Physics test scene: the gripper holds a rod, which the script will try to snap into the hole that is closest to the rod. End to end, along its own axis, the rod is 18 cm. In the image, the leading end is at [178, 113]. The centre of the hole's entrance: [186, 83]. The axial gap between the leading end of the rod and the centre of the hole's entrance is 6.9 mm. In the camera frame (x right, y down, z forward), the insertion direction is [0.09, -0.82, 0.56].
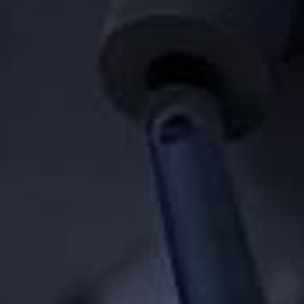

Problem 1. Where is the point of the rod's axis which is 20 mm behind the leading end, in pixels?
[195, 187]
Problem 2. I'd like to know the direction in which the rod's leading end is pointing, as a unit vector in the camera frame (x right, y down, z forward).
[-0.25, -0.77, 0.59]
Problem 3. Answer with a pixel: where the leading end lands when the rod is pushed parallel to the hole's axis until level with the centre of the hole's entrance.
[184, 87]
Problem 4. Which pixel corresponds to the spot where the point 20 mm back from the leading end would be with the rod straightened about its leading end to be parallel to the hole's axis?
[157, 193]
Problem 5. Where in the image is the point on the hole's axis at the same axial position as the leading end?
[180, 109]
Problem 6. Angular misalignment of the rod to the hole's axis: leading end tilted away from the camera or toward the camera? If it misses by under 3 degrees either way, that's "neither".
away
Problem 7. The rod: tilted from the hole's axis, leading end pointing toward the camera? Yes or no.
no
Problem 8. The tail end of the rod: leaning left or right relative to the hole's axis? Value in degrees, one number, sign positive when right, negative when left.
18
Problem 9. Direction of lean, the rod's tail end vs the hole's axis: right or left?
right
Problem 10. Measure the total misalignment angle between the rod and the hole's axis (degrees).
20
